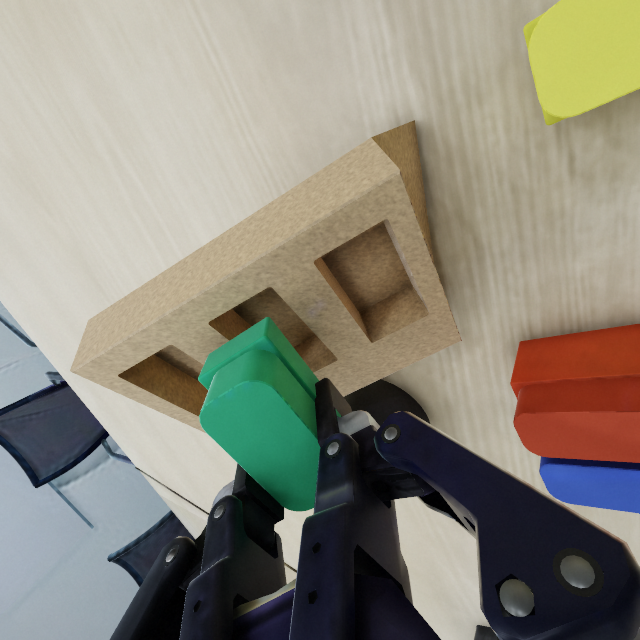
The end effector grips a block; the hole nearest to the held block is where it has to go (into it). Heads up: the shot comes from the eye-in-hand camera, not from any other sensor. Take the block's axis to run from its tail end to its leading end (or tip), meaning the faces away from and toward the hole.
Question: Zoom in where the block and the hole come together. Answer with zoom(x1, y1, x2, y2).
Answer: zoom(110, 200, 440, 530)
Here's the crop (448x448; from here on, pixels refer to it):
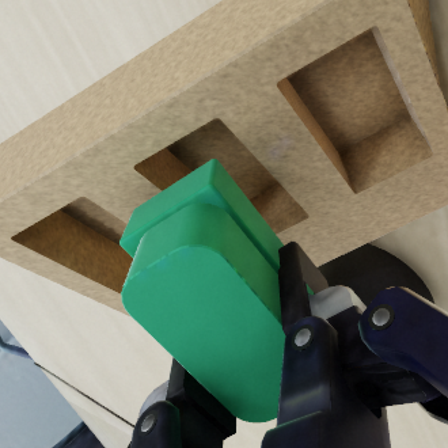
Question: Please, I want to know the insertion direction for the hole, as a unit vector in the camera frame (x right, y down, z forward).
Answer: [-0.20, -0.70, 0.68]
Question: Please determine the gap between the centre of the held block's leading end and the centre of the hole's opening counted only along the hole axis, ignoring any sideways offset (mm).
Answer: 20.8 mm
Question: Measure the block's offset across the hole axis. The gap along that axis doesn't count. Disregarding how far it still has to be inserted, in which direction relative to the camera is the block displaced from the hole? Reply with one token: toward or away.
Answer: away
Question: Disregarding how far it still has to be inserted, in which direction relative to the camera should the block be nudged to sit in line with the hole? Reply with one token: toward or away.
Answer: toward
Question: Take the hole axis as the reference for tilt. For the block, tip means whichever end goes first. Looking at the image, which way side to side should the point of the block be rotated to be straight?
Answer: Left
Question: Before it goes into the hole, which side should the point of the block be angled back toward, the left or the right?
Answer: It should be angled back toward the left.
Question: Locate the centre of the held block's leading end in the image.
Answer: (233, 255)
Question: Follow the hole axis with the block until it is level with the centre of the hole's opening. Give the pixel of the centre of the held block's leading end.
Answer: (225, 206)
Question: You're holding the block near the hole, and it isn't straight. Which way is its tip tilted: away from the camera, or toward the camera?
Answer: away
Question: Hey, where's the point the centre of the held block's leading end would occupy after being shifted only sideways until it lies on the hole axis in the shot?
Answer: (239, 243)
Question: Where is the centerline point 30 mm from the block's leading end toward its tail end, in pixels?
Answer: (230, 319)
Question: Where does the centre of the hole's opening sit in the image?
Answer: (231, 195)
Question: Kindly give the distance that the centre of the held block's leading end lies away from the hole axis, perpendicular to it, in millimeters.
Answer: 6.1 mm
